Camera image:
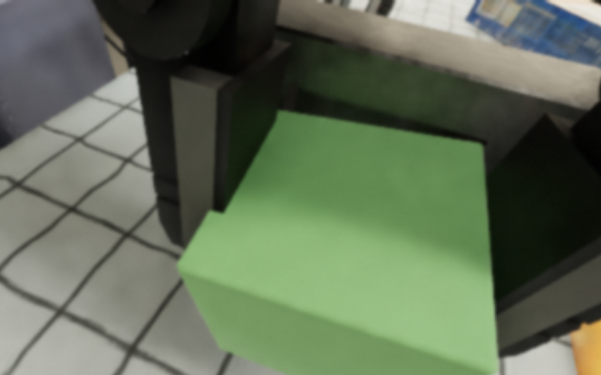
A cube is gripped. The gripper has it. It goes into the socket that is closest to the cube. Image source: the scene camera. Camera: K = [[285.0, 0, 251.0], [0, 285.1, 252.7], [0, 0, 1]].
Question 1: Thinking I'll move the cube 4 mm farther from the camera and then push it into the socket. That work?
Not yet. Swing the cube's back end 4° closer to the camera, pivoting on its leading end. Twist it 7° clockwise, as seen from its back end. Then make that move, and guide it straight in.
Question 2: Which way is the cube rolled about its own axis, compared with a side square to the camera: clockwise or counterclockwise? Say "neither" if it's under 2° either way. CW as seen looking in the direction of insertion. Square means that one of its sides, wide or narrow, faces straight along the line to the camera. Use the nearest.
neither
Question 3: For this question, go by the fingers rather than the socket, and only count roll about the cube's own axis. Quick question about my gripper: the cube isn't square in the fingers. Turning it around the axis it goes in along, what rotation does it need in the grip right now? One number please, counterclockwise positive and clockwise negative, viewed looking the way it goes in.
-8°
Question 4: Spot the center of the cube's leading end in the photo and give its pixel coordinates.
(343, 200)
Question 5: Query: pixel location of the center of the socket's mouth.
(344, 191)
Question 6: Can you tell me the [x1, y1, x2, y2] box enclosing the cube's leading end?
[269, 107, 484, 265]
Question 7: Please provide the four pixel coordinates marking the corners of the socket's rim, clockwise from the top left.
(287, 84), (489, 141), (382, 261), (261, 220)
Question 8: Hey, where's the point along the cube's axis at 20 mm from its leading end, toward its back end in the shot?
(322, 275)
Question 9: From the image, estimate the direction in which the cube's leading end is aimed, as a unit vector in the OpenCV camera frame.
[0.36, -0.79, 0.50]
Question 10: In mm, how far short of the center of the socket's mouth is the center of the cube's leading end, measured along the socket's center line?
8 mm
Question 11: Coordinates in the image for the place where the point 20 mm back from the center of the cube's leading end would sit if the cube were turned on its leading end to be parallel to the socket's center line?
(325, 272)
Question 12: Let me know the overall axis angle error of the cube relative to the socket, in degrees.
4
